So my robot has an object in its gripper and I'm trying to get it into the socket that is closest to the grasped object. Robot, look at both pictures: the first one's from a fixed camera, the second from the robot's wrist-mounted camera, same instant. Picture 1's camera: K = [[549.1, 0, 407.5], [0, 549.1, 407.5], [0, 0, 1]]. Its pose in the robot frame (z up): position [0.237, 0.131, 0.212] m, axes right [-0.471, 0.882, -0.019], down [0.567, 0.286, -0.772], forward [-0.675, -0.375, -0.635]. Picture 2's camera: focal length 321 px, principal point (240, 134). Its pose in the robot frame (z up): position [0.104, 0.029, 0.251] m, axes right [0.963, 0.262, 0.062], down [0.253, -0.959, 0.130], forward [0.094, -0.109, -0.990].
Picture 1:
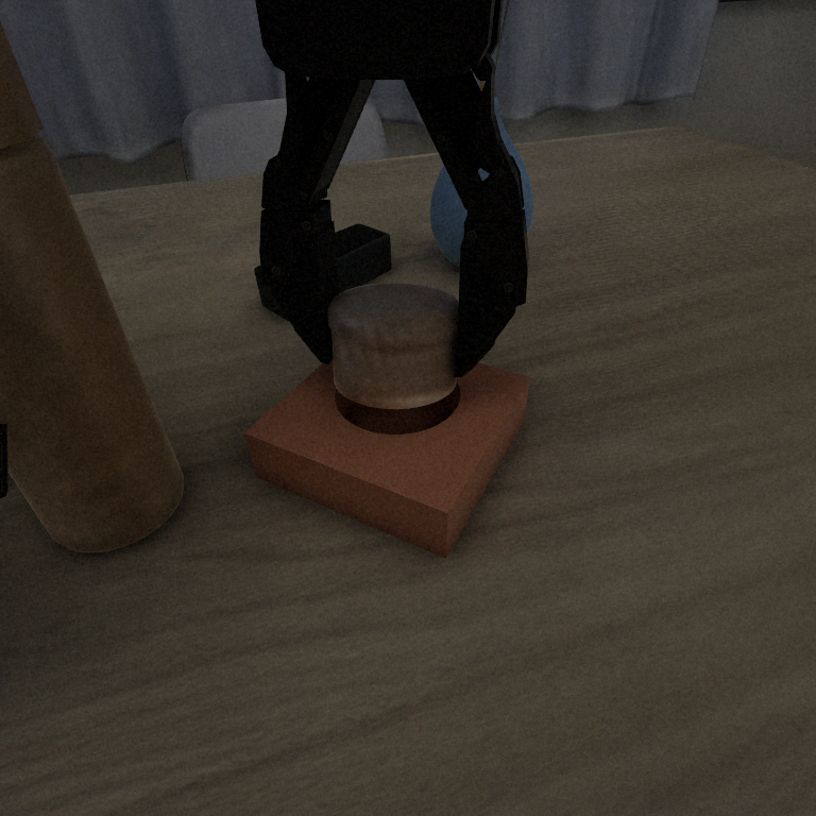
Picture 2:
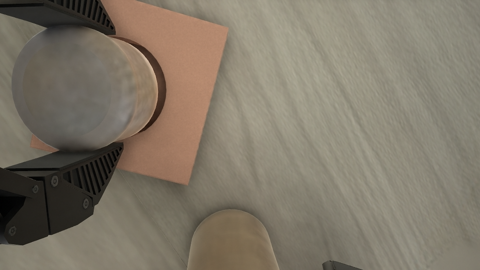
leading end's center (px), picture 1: (395, 379)
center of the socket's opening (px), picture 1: (397, 392)
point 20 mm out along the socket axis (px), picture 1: (396, 361)
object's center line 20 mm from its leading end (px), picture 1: (395, 344)
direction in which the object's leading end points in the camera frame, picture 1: [-0.01, 0.86, 0.51]
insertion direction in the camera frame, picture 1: [0.02, 0.77, 0.63]
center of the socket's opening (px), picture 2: (114, 88)
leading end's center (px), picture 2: (109, 90)
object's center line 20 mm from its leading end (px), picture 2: (92, 90)
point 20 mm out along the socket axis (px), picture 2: (104, 88)
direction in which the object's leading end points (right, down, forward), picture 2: [0.10, -0.14, 0.99]
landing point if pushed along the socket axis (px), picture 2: (113, 90)
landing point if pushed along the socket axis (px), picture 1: (396, 391)
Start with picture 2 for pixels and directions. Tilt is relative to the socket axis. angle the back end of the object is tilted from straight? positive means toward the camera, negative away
-9°
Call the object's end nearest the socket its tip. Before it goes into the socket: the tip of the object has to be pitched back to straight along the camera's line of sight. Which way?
Away from the lens
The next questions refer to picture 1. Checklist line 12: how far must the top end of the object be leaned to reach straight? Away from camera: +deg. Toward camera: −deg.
-9°
